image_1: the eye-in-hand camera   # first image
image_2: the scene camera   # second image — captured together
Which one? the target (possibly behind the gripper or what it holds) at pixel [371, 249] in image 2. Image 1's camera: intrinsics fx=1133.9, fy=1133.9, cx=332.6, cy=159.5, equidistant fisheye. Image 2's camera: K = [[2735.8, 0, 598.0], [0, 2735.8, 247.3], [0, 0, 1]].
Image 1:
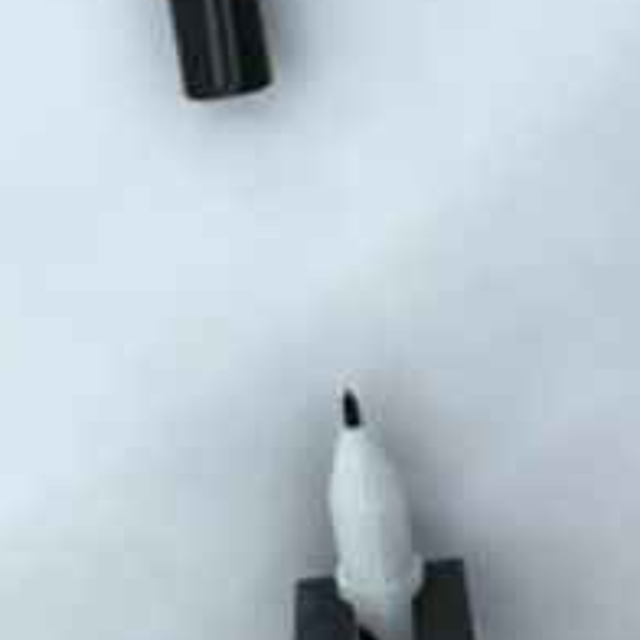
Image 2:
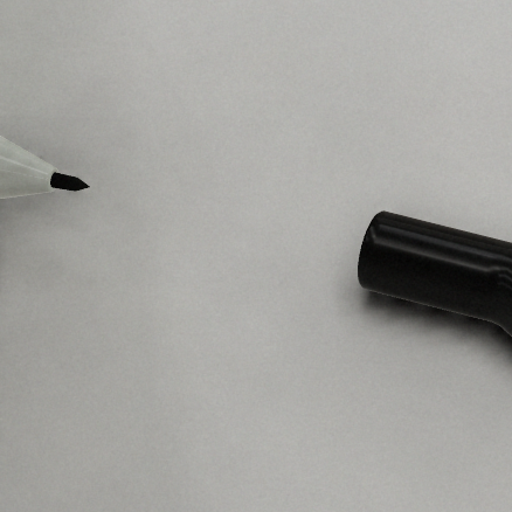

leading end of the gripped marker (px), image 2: (90, 187)
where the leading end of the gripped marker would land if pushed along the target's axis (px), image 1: (298, 90)
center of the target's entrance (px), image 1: (229, 91)
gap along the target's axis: 33.8 mm
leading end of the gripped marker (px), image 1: (346, 386)
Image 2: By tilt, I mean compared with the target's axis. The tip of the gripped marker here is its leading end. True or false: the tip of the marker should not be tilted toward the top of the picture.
True
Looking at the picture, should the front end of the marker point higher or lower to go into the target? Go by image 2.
lower
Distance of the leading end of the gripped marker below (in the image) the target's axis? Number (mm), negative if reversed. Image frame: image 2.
1.0
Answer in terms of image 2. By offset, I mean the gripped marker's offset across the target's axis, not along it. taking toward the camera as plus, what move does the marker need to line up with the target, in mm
-10.4 mm
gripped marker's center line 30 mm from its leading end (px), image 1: (383, 593)
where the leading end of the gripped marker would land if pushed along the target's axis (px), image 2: (345, 251)
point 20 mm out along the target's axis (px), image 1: (259, 262)
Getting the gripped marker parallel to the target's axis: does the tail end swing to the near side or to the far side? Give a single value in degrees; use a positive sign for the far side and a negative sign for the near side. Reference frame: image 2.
-3
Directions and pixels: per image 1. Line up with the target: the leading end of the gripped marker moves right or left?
left
